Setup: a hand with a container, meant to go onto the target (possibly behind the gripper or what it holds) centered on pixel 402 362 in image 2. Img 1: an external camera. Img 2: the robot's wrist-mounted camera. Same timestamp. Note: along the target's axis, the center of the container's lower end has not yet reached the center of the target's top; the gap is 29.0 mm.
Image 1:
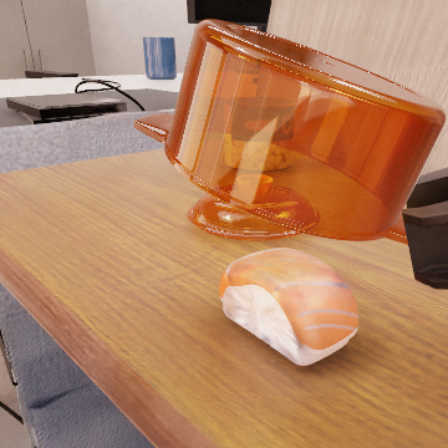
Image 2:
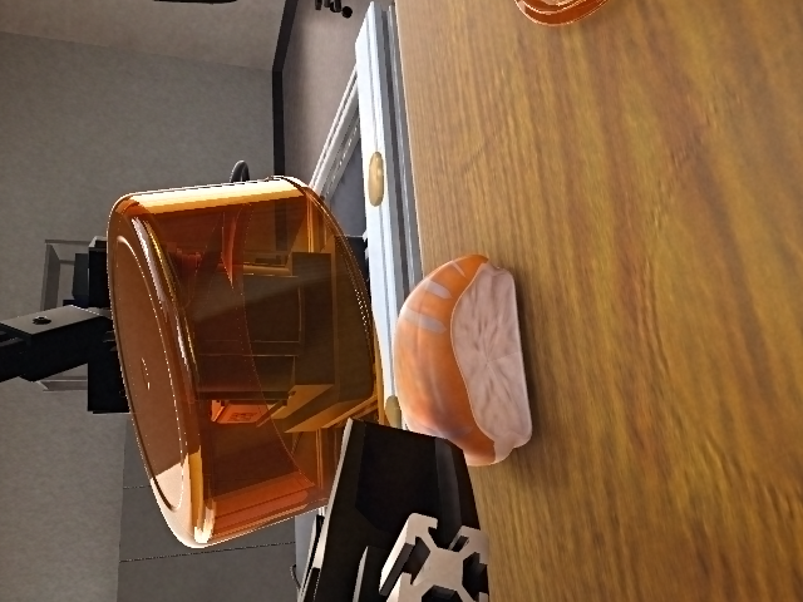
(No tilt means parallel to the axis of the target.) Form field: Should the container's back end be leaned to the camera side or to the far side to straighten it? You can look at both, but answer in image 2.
The back end should be leaned 13° to the far side.
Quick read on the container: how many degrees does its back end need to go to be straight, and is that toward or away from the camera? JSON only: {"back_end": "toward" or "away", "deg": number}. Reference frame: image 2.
{"back_end": "away", "deg": 13}
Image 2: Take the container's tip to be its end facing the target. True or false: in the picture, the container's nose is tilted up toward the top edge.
True
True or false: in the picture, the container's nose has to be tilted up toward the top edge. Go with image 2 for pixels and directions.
False
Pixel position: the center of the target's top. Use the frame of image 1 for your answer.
[288, 259]
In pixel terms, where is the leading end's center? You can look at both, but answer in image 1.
[283, 178]
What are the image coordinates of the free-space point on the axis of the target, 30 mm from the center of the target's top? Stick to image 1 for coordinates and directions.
[293, 179]
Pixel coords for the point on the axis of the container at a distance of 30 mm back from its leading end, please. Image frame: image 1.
[315, 90]
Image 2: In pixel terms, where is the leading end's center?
[298, 340]
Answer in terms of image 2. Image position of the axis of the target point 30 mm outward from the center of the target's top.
[294, 363]
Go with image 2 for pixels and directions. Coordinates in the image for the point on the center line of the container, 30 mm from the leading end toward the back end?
[181, 365]
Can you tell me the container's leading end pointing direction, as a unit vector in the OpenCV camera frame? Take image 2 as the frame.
[0.83, -0.17, 0.53]
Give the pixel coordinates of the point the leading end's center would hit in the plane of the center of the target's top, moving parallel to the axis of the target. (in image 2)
[402, 340]
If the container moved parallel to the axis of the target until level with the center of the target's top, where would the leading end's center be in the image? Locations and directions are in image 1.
[279, 253]
